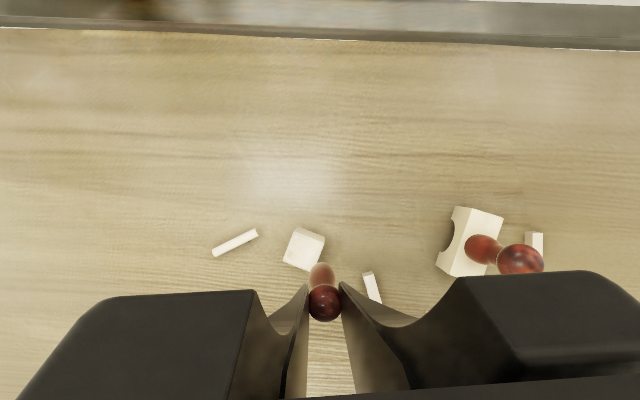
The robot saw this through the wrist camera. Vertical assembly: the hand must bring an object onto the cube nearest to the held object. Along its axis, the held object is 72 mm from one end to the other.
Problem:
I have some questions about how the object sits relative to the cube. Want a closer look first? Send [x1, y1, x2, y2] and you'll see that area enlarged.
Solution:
[240, 190, 400, 350]
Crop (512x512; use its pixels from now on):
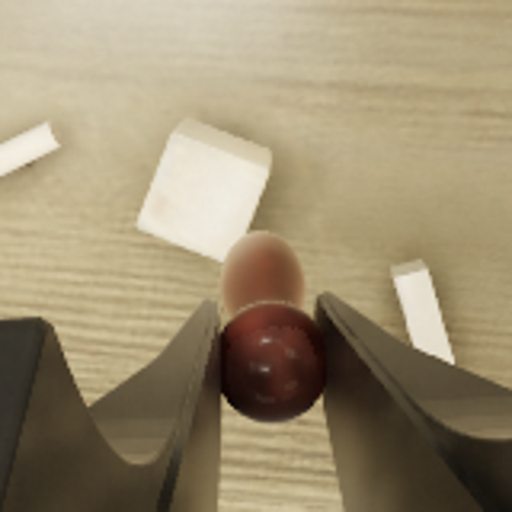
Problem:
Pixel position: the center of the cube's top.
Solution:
[202, 200]
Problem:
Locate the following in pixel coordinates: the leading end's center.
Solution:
[260, 267]
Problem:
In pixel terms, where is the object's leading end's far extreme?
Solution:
[253, 304]
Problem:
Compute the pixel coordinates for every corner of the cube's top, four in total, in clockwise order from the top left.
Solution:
[171, 132], [271, 171], [232, 268], [134, 229]
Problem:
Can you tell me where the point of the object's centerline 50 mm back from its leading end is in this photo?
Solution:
[270, 336]
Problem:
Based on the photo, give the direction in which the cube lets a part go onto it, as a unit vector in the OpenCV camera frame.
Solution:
[0.03, -0.05, 1.00]
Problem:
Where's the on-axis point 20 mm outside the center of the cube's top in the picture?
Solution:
[194, 221]
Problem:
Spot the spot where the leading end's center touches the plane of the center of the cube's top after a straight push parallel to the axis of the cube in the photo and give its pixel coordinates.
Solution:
[263, 232]
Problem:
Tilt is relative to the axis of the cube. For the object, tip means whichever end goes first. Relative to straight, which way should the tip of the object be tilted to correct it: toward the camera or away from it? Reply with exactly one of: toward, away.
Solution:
toward
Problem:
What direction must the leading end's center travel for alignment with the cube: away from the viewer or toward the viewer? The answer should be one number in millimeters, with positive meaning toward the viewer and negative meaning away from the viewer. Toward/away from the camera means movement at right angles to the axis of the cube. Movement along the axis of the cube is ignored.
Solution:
+5
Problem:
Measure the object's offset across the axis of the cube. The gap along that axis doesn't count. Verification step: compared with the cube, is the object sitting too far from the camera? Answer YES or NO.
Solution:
YES
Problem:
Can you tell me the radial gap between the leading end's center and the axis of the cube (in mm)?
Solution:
19 mm
